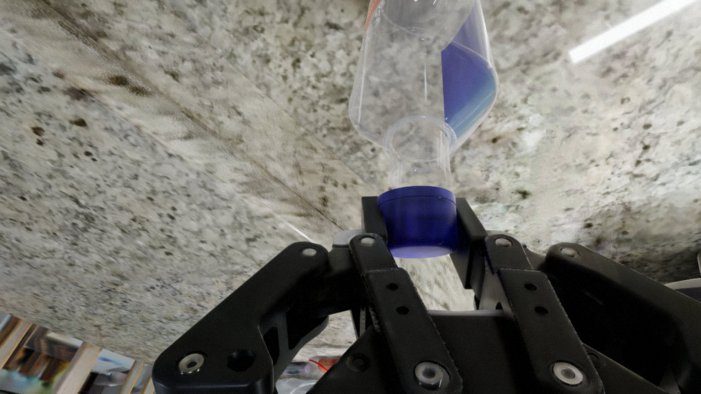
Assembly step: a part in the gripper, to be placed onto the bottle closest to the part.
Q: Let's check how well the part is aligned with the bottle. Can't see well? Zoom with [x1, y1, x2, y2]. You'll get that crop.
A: [330, 140, 490, 300]
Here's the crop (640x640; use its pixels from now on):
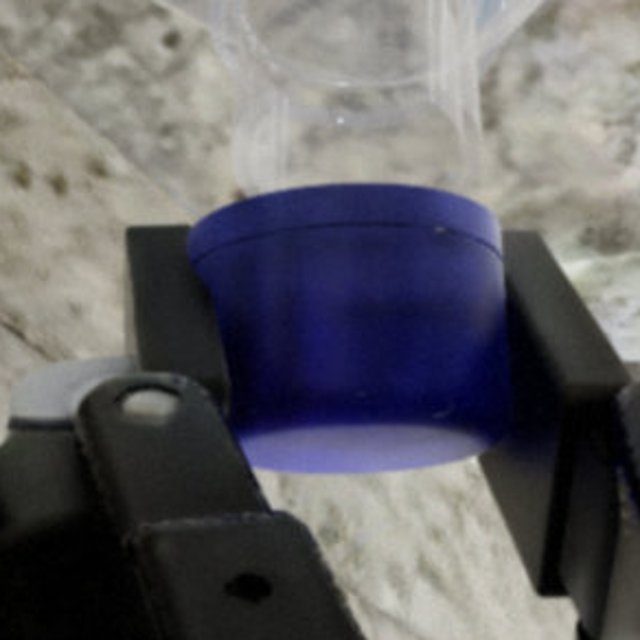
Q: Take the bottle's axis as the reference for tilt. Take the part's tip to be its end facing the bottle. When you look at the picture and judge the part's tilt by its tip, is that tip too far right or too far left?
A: The tip is too far left.
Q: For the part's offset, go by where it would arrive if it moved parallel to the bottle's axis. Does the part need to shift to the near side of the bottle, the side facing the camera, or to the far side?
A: near
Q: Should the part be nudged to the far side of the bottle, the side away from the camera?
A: No
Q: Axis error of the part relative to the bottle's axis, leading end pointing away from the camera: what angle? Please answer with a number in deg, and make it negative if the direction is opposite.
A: -23
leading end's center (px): (340, 235)
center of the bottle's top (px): (354, 159)
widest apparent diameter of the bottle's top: 251 px
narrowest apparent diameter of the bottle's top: 171 px
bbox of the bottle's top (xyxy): [231, 68, 482, 240]
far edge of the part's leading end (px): (336, 280)
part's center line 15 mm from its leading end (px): (348, 380)
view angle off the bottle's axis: 46 degrees
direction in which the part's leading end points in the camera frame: [0.00, -0.95, 0.33]
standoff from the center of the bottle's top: 6.3 mm
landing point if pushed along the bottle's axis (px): (341, 190)
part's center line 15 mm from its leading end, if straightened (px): (338, 354)
